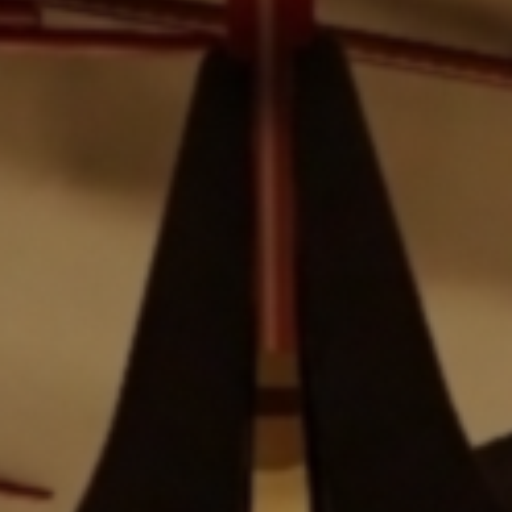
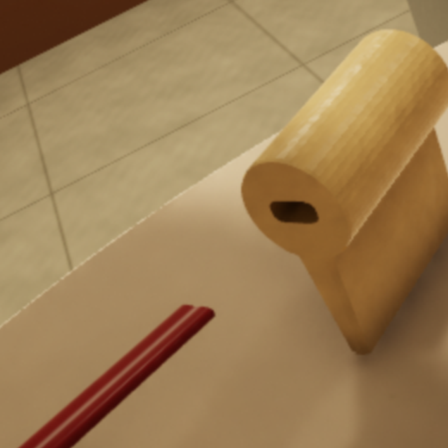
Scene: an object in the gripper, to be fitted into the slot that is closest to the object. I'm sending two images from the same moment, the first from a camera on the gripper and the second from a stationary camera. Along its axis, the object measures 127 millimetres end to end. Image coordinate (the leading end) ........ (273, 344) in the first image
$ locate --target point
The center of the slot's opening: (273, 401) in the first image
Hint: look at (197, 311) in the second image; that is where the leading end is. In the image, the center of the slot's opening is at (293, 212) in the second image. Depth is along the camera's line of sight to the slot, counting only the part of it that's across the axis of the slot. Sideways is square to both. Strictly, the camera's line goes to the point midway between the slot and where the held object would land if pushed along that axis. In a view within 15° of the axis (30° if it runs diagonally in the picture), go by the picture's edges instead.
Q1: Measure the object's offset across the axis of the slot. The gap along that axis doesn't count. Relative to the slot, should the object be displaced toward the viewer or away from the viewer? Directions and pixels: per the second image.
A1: Away from the viewer

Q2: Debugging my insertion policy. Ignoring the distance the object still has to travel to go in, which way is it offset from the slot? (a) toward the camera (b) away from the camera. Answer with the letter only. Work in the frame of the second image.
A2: a

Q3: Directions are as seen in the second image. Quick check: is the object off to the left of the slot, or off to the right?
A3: It's off to the left.

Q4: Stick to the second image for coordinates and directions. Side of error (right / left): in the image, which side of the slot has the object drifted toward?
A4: Left

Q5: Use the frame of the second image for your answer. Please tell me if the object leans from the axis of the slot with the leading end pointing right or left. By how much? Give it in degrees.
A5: right, 7 degrees

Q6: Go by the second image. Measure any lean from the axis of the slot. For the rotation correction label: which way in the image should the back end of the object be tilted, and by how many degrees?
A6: Right, 7°

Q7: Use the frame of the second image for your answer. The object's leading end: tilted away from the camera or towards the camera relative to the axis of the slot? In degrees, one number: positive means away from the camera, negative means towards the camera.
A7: +5

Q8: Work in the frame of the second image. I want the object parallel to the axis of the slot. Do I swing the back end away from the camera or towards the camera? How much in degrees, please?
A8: away, 5 degrees
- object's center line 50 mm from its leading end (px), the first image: (272, 214)
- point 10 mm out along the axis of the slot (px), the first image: (272, 371)
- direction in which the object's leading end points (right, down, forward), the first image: [-0.06, 0.43, 0.90]
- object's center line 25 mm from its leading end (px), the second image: (62, 431)
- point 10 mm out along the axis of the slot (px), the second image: (258, 256)
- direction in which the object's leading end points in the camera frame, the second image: [0.57, -0.49, 0.66]
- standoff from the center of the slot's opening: 23 mm
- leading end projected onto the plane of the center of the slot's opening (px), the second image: (287, 201)
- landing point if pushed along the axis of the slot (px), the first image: (275, 416)
